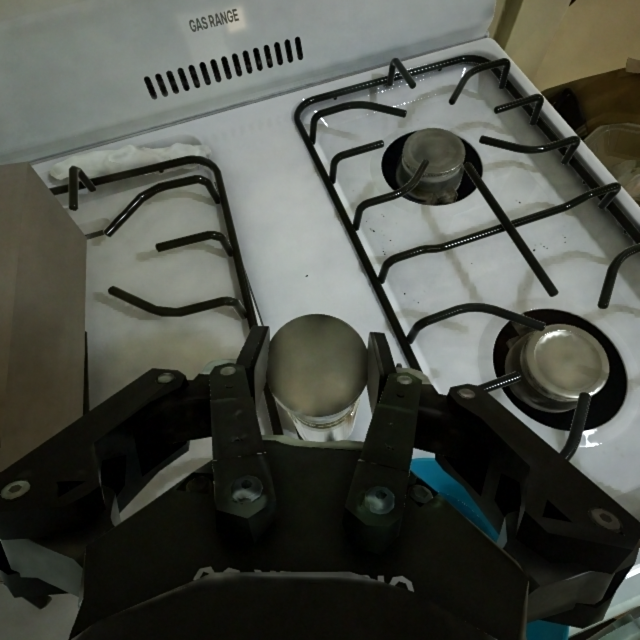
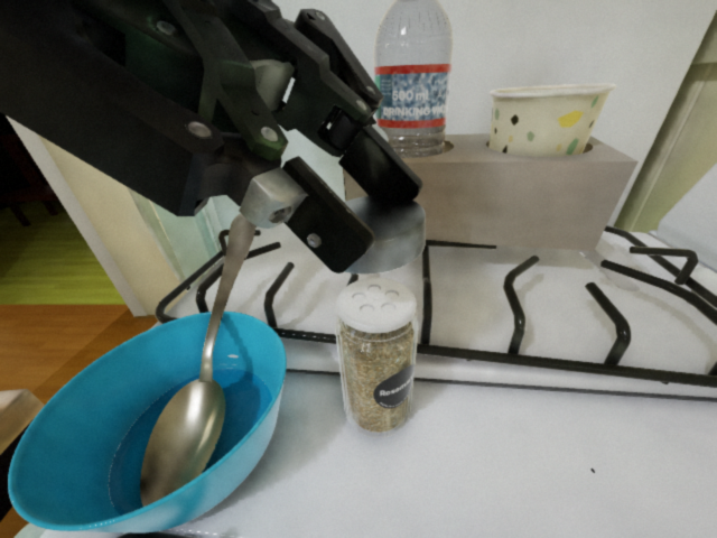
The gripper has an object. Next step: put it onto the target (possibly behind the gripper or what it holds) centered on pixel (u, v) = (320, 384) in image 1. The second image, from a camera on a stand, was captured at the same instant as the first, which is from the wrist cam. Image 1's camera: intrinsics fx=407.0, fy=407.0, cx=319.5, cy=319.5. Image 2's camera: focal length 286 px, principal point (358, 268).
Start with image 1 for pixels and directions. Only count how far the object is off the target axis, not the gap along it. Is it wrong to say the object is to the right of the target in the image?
Yes
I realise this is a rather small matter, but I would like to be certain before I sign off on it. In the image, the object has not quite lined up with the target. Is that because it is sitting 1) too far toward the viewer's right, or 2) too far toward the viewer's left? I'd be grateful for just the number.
2
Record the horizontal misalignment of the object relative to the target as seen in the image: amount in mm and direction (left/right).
1 mm left
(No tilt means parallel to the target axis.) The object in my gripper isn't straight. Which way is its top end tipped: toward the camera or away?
Toward the camera.
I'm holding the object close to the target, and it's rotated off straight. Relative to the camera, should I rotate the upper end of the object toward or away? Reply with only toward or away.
away
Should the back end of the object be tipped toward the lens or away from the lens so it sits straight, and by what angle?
Away from the lens, 4°
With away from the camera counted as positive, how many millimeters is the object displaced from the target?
-1 mm
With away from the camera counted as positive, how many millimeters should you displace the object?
1 mm
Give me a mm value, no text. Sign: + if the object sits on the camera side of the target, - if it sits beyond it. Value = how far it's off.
1
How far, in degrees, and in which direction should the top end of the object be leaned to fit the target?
4° to the left
